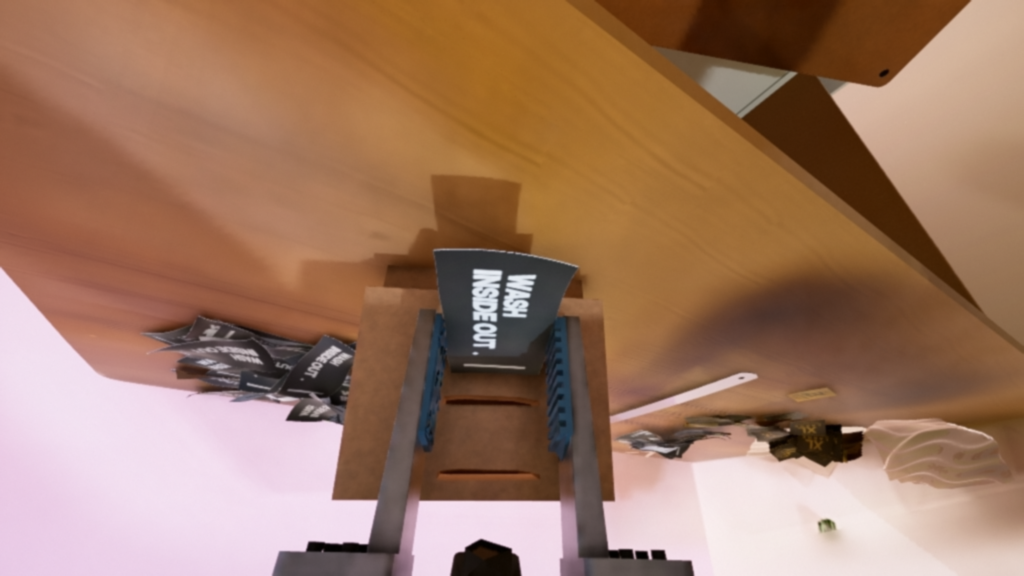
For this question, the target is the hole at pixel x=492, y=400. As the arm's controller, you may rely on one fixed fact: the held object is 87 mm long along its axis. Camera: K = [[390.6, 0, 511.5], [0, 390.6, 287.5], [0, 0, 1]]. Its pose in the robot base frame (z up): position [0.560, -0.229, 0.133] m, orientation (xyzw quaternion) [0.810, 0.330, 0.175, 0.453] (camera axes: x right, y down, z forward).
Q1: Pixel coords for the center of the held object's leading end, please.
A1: (494, 373)
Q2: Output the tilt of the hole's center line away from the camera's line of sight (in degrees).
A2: 6°
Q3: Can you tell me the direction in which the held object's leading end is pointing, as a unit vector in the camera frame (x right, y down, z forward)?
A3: [-0.07, 0.56, 0.83]
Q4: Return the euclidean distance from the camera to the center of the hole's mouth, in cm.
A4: 18.3 cm
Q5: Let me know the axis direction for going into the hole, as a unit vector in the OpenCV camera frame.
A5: [-0.11, 0.34, 0.93]
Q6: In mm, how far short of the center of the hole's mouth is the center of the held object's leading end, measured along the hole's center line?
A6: Can't tell exactly when looking along the axis: probably 0 to 14 mm. A side view would help.
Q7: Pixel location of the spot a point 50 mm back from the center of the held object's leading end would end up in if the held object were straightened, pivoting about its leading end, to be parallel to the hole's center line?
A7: (505, 353)
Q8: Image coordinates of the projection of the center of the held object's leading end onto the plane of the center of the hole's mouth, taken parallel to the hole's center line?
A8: (494, 374)
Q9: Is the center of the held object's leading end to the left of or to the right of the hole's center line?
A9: Right
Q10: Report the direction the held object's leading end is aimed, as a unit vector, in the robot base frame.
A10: [0.64, -0.77, 0.03]
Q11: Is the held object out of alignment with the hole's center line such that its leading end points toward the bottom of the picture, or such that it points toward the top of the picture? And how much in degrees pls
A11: Down, 14°
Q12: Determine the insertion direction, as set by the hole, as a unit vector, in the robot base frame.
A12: [0.59, -0.78, -0.20]
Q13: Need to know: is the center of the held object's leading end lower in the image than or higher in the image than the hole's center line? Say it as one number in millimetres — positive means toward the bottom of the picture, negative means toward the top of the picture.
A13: -12
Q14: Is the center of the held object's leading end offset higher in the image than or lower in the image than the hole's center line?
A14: Higher
